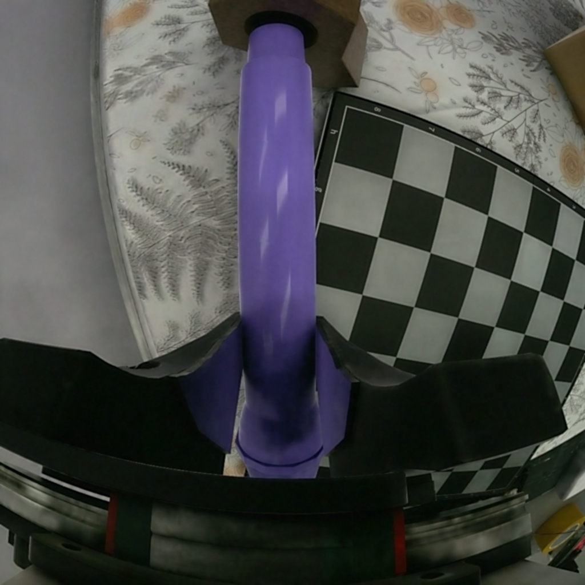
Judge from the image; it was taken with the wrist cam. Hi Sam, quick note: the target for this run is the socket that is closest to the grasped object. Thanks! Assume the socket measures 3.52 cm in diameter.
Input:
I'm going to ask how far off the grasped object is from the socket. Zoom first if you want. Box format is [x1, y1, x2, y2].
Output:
[50, 0, 360, 310]
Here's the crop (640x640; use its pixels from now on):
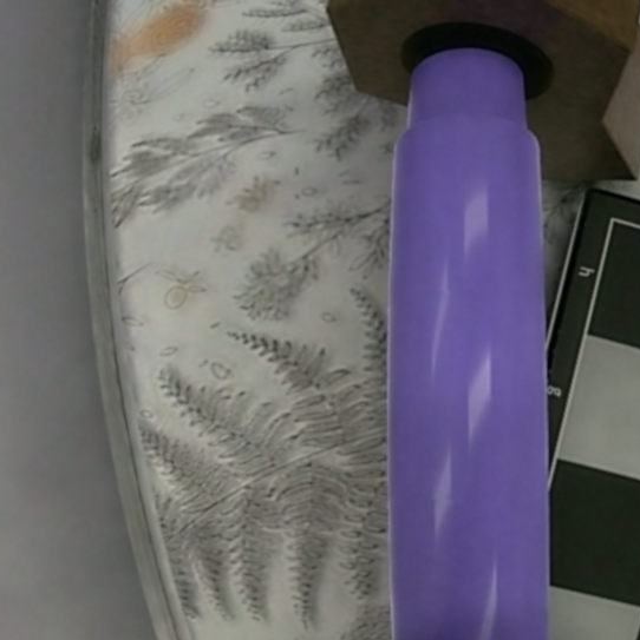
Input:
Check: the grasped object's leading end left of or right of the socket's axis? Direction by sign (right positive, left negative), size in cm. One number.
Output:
-0.15
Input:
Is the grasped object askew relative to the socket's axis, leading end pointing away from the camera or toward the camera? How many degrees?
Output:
away, 3.2°
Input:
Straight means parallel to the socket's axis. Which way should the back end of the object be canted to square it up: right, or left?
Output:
It should be canted left.
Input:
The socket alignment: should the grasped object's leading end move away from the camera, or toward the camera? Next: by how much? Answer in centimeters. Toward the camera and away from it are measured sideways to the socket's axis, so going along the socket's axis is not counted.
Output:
toward, 0.05 cm
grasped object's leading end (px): (467, 75)
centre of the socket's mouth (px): (476, 66)
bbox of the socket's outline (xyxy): [399, 22, 554, 103]
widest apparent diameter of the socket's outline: 157 px
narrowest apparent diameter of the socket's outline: 78 px
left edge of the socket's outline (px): (399, 52)
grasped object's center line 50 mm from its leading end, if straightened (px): (420, 268)
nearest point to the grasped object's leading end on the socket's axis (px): (474, 76)
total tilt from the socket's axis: 11.1°
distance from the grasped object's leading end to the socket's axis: 0.16 cm
